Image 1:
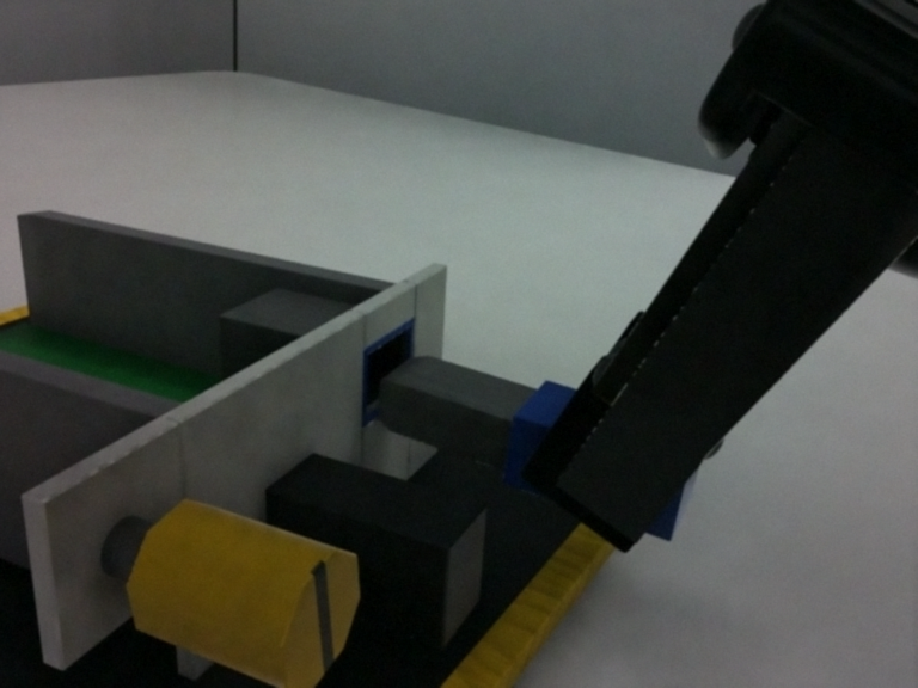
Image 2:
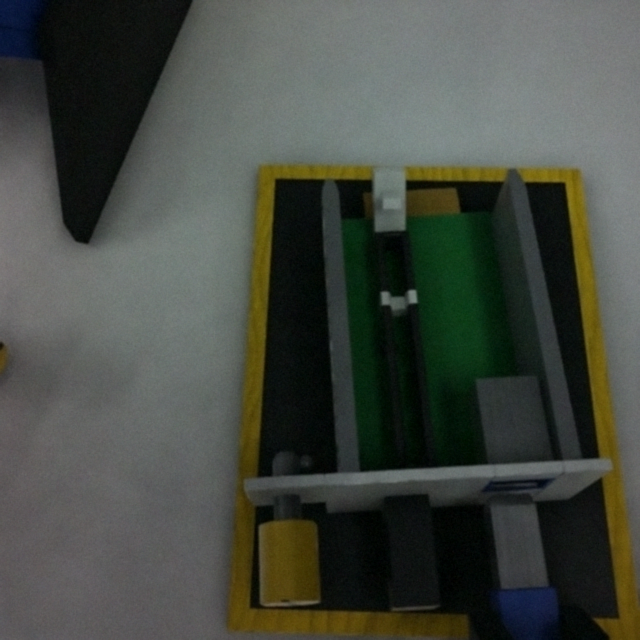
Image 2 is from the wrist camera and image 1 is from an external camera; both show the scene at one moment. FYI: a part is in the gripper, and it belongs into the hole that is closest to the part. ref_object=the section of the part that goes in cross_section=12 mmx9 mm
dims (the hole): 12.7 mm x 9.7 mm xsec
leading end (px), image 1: [393, 387]
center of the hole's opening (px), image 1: [389, 371]
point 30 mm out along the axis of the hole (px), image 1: [560, 414]
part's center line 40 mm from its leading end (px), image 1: [630, 465]
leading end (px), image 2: [507, 495]
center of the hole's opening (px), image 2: [517, 485]
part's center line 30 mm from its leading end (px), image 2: [525, 618]
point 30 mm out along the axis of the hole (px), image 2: [538, 607]
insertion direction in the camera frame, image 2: [-0.05, -0.91, 0.42]
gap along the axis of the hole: 2.4 mm
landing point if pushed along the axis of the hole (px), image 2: [505, 486]
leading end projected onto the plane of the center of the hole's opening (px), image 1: [380, 384]
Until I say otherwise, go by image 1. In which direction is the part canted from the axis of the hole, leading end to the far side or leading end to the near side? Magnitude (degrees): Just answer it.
near side, 2°
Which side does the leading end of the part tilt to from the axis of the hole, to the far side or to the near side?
near side
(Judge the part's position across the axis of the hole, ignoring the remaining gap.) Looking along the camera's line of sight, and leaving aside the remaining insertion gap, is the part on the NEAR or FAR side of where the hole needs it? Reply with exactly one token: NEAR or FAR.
NEAR
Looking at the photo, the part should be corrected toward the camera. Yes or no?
No
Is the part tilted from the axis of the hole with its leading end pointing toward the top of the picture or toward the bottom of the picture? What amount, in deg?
up, 3°
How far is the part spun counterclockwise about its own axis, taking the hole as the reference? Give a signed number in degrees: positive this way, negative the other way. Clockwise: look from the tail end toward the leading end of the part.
1
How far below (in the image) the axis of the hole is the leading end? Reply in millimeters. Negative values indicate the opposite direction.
2.3
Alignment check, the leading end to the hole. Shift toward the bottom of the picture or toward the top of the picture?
up
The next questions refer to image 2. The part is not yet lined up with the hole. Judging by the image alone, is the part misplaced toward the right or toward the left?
Toward the left
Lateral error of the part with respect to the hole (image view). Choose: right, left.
Left
